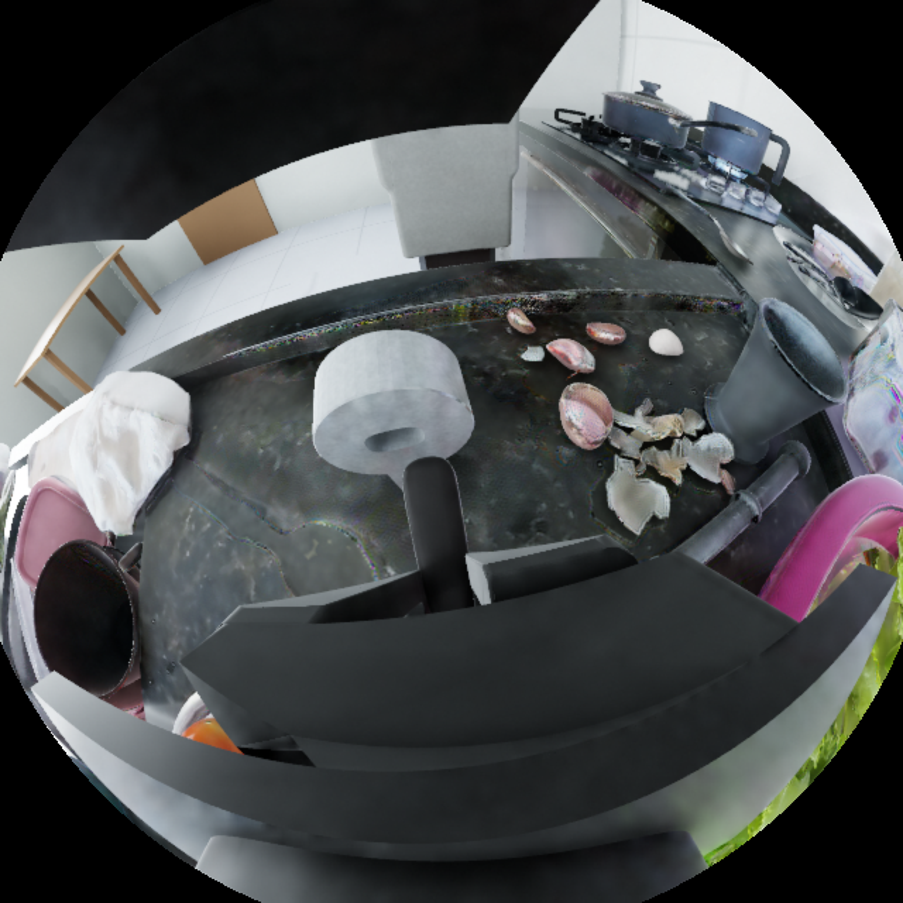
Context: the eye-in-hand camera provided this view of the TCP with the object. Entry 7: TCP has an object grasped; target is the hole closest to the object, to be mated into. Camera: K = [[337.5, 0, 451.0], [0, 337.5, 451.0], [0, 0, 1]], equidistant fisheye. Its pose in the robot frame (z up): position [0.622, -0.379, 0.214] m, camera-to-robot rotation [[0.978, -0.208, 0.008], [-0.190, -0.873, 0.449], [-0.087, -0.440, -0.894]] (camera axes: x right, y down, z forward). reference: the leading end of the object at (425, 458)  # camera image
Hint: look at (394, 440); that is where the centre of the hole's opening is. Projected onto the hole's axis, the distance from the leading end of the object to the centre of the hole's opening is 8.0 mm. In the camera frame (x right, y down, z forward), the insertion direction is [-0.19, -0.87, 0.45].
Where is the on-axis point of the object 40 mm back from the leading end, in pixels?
(445, 571)
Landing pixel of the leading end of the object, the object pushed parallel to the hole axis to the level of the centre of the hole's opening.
(422, 438)
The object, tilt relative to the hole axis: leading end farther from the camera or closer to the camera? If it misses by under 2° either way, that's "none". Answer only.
closer
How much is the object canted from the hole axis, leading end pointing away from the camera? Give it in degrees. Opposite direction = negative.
-13
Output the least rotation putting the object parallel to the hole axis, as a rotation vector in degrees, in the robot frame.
[-13, 0, 1]
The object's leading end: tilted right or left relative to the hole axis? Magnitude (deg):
0°
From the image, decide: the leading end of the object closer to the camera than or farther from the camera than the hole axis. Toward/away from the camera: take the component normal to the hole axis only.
farther
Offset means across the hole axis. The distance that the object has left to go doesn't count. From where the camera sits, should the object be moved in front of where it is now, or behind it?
in front
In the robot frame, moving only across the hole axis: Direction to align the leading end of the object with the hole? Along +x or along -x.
-x
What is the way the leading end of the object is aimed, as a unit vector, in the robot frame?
[0.02, 0.97, 0.22]
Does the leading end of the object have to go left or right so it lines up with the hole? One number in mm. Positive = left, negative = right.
+9.8
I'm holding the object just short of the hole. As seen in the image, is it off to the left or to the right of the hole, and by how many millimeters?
To the right, 9.8 mm
